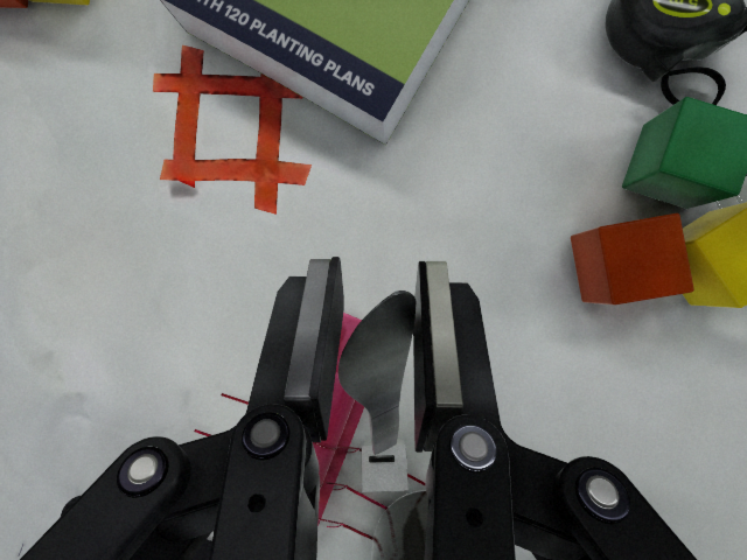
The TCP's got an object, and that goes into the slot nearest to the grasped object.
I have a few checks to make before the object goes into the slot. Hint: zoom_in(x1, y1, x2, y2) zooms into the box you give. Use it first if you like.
zoom_in(340, 390, 460, 510)
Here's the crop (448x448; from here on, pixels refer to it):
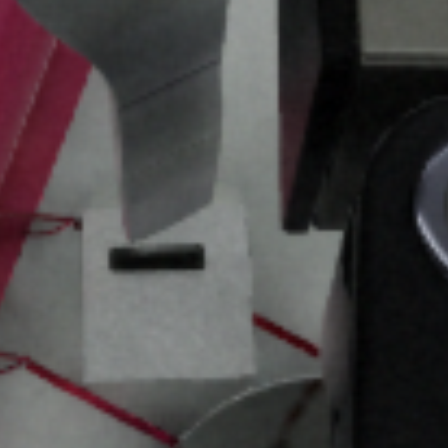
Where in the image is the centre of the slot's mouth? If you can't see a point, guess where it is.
[156, 258]
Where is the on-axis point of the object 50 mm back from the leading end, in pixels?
[164, 169]
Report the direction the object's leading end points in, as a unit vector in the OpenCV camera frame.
[0.03, 0.46, 0.89]
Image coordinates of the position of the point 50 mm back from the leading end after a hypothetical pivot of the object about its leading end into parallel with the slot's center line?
[169, 184]
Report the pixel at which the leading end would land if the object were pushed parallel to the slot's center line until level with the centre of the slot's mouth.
[167, 224]
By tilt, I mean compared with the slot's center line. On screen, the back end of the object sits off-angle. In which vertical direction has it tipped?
Up
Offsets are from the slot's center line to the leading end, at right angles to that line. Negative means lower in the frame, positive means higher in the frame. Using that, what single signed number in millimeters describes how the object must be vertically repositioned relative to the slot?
-5 mm
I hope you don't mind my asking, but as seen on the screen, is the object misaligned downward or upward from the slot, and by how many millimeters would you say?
Upward, 5 mm
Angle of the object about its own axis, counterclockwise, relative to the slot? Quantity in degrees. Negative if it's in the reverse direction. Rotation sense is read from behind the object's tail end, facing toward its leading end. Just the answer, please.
24
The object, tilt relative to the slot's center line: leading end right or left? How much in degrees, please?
Right, 1°
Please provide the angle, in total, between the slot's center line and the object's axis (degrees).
2°
